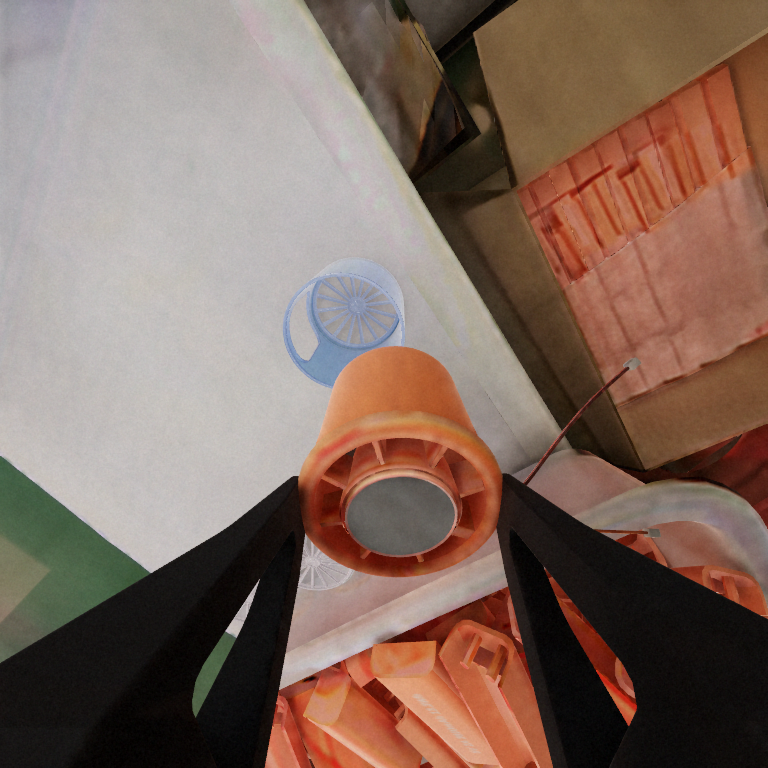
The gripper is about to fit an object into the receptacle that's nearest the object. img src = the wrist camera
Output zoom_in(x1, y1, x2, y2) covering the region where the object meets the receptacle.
zoom_in(210, 230, 580, 600)
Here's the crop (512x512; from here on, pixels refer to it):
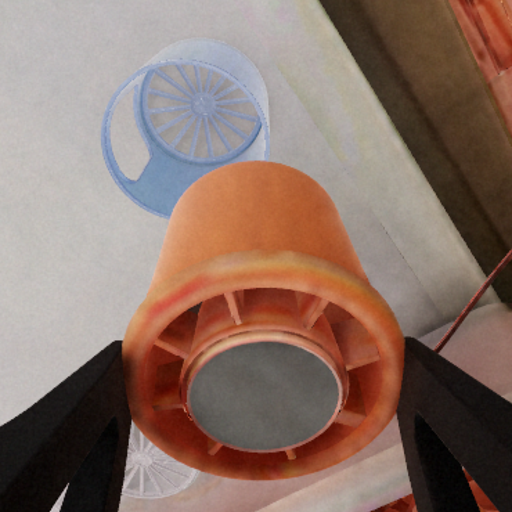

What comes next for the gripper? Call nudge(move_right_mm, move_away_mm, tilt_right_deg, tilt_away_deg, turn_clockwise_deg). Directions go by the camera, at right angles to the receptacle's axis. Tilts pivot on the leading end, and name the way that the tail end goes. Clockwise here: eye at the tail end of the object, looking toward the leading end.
nudge(-27.1, -10.3, -4, -2, 0)
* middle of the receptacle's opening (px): [184, 146]
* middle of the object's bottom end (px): [254, 240]
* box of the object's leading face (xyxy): [167, 160, 341, 309]
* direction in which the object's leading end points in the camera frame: [-0.01, -0.47, 0.88]
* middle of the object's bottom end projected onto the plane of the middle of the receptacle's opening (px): [257, 192]
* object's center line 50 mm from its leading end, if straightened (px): [247, 356]
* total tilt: 4°
